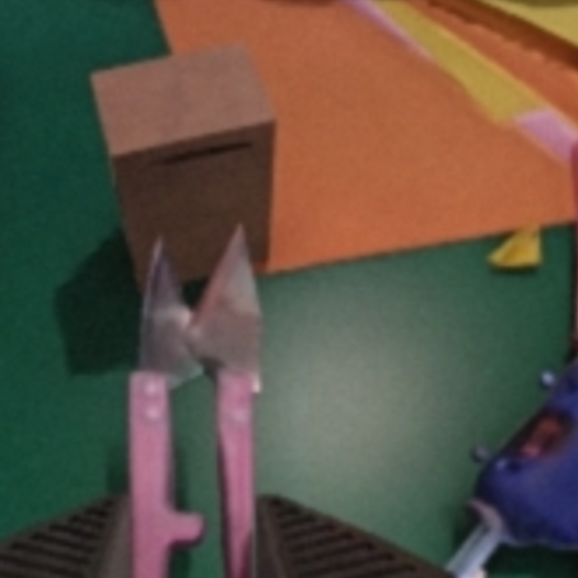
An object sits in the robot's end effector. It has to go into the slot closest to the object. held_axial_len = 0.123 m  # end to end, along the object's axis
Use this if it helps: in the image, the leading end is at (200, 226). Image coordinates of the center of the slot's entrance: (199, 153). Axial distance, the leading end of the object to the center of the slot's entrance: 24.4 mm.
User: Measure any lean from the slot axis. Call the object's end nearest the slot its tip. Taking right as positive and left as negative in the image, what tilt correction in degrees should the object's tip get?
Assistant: -13°
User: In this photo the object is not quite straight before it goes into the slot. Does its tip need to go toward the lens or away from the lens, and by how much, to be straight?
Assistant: Toward the lens, 9°
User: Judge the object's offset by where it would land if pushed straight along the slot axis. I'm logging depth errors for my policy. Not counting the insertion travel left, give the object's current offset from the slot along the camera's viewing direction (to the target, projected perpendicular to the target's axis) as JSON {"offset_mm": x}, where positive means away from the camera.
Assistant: {"offset_mm": -2.9}
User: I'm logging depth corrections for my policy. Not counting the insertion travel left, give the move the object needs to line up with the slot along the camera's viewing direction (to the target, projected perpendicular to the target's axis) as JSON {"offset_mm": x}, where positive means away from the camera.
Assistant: {"offset_mm": 2.9}
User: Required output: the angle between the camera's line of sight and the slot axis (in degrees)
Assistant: 51°
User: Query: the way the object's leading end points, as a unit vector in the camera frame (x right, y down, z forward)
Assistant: [-0.04, -0.85, 0.52]
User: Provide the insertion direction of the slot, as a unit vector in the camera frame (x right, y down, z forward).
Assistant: [-0.28, -0.87, 0.40]
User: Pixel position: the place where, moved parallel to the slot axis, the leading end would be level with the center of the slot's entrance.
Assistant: (177, 153)
